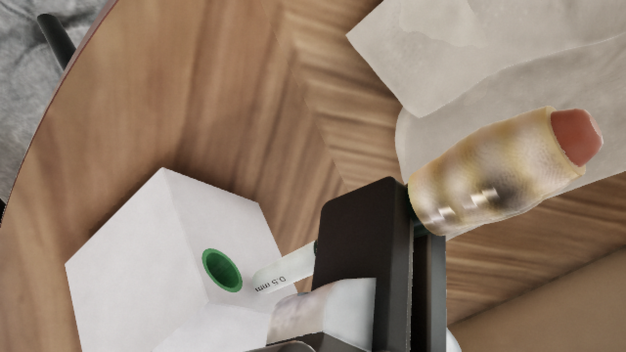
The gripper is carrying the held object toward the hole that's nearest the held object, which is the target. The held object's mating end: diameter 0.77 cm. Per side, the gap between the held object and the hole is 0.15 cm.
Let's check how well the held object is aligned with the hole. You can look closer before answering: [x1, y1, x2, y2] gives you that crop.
[180, 160, 370, 350]
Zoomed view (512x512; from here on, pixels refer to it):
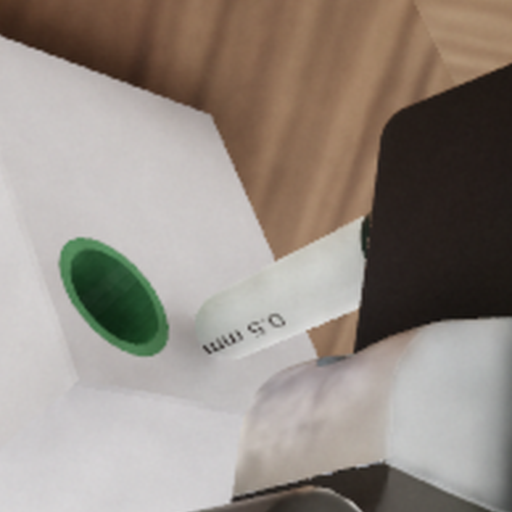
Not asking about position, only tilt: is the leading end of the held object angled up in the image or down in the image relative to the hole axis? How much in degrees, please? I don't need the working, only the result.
Up, 11 degrees
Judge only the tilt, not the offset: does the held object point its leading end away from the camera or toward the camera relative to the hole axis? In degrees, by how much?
Away, 16 degrees
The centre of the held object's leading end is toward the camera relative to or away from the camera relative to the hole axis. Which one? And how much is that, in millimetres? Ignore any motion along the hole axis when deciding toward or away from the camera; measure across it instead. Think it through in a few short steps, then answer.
Leading end at (212, 332), hole at (114, 296)
Gap along the axis ≈ 1.7 mm
Pushed straight in, it lands at (200, 342)
Its miss has a component of 35.1 px away from the camera
Scale that way ≈ 5.4 px/mm
Offset = 35.1 / 5.4 = 6.5 mm
Final answer: Away, 6.5 mm
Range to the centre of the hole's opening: 16.4 cm
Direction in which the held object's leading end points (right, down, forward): [-0.71, 0.41, 0.57]
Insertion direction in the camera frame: [-0.71, 0.63, 0.33]
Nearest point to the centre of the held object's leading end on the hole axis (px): (126, 285)
